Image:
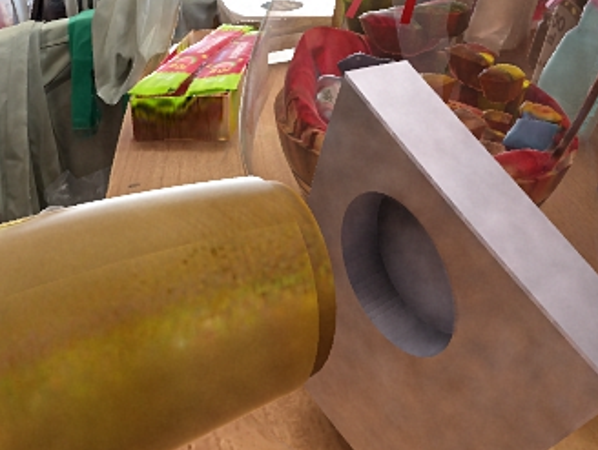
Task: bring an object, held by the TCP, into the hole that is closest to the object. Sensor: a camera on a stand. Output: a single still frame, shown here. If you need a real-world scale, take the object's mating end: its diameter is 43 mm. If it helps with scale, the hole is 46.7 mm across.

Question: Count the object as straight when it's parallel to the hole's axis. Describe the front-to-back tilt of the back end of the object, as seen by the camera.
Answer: Leaning toward the camera
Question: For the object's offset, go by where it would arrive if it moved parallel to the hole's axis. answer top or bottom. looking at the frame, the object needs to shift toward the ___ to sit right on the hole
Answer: bottom
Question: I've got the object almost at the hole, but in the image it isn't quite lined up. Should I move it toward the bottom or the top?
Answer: bottom
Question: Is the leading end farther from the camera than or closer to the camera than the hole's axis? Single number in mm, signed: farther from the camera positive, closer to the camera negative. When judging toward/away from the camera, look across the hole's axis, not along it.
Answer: -15.0
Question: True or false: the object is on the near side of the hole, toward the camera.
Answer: True
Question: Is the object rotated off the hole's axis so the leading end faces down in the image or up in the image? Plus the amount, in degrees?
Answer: 10 degrees down
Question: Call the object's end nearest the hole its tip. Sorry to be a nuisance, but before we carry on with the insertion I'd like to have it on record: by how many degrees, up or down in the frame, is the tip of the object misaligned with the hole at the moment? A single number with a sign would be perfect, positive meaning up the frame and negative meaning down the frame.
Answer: -10°
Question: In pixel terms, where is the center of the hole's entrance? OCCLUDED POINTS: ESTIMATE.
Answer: (392, 278)
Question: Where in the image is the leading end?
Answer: (277, 282)
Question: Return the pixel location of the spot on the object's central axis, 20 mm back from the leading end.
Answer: (193, 307)
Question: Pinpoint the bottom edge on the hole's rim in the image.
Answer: (430, 357)
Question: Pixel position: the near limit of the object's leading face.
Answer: (328, 253)
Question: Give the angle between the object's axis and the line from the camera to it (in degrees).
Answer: 59
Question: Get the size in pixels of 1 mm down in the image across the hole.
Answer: 3.8
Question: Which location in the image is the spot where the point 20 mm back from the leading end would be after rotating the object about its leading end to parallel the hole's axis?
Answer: (195, 329)
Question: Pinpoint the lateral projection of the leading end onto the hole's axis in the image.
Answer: (281, 342)
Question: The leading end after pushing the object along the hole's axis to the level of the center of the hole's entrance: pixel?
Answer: (402, 221)
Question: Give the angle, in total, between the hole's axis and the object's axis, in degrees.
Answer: 15
